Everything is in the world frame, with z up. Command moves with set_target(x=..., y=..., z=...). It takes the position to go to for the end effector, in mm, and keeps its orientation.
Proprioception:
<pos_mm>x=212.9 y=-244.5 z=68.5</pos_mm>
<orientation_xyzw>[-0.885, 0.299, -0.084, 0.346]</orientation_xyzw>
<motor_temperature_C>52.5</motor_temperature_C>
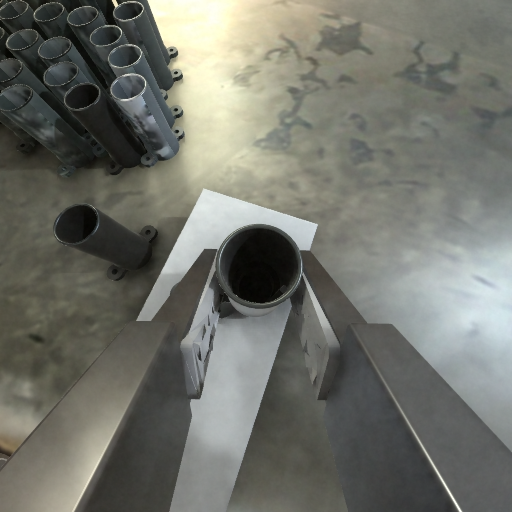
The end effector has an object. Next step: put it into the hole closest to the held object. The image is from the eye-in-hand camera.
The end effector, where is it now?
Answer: x=212.9 y=-244.5 z=68.5
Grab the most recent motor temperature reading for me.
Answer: 52.5 C
